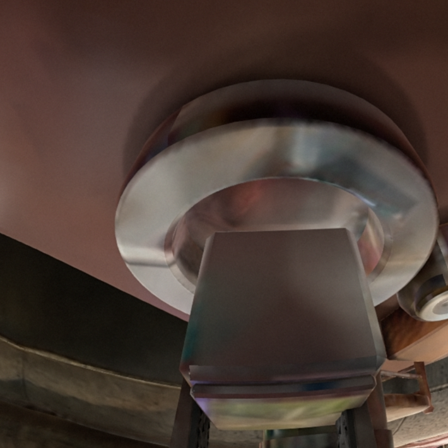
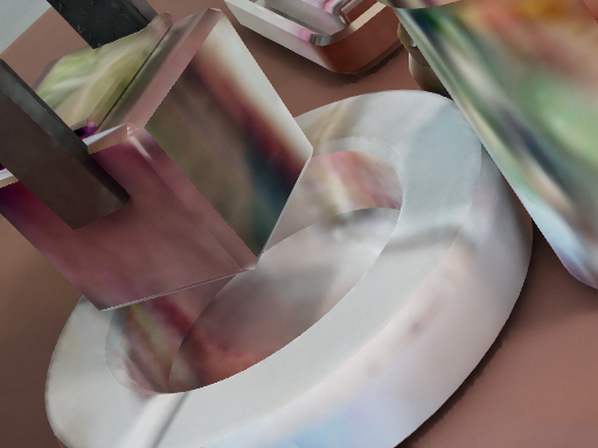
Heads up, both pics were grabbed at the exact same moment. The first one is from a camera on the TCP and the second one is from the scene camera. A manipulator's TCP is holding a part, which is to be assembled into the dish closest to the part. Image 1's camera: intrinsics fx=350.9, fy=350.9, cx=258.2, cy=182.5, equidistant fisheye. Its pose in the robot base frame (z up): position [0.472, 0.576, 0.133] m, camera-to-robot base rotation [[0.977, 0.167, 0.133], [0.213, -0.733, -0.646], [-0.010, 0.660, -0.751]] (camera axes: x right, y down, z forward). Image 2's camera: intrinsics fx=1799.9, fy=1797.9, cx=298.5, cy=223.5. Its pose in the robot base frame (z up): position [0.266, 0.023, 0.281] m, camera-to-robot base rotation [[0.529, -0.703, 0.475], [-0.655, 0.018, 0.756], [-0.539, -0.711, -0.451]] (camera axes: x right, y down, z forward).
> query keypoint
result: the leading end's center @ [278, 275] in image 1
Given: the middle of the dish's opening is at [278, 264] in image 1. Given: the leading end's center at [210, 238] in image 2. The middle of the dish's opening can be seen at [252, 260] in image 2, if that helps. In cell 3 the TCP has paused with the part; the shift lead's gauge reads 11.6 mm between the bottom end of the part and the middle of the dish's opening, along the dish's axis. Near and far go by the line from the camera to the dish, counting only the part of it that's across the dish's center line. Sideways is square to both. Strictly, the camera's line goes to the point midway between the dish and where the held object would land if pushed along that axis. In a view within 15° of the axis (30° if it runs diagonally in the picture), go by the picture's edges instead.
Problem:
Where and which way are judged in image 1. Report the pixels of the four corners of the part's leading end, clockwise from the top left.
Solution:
[211, 229], [344, 222], [328, 306], [230, 311]

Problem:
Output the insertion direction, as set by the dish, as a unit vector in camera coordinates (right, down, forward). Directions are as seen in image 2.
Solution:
[0.54, 0.71, 0.45]

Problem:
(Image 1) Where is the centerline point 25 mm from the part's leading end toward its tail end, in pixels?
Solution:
[281, 325]

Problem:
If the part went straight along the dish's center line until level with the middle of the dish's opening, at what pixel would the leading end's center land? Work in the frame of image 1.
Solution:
[277, 254]

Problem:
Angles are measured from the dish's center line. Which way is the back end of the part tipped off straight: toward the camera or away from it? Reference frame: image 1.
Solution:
The back end is tipped toward the camera.

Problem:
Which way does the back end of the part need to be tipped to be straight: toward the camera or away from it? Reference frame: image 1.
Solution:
The back end needs to be tipped away from the camera.

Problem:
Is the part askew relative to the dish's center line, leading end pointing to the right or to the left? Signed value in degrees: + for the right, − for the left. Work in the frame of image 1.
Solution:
-1

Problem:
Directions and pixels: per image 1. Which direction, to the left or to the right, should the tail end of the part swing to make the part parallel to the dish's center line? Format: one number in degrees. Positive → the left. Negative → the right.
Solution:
1

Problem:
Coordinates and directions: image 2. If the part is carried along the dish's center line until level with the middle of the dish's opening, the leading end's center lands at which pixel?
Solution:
[231, 265]

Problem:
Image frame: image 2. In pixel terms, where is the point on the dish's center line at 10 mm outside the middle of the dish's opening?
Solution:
[233, 236]

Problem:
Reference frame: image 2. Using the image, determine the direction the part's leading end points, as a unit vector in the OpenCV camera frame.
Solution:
[0.55, 0.72, 0.42]

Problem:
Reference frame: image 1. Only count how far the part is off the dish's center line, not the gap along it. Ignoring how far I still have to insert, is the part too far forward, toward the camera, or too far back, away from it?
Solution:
It's too far forward.

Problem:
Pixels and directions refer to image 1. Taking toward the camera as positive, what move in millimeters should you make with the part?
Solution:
-8.1 mm

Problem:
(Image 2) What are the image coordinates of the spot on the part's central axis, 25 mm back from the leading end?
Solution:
[162, 178]

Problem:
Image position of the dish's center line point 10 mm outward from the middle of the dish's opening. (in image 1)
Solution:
[279, 281]

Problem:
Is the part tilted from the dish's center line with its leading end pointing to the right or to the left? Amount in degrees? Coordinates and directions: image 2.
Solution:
0 deg
